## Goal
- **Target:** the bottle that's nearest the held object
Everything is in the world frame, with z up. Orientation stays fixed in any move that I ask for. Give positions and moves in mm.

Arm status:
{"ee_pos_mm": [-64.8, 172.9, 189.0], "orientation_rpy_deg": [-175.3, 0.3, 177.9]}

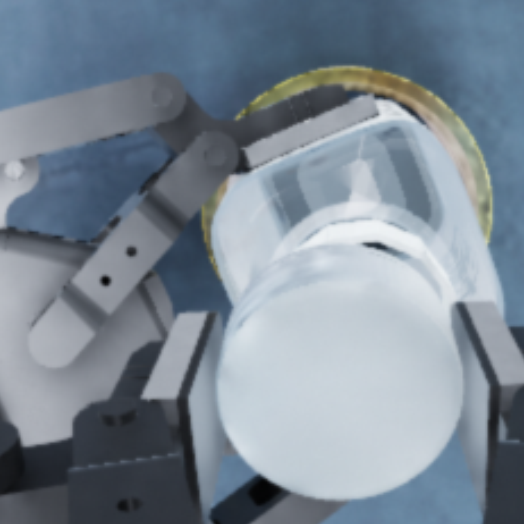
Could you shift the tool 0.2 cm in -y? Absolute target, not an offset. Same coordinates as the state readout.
[-64.8, 170.9, 189.0]
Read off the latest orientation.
[-175.3, 0.3, 177.9]
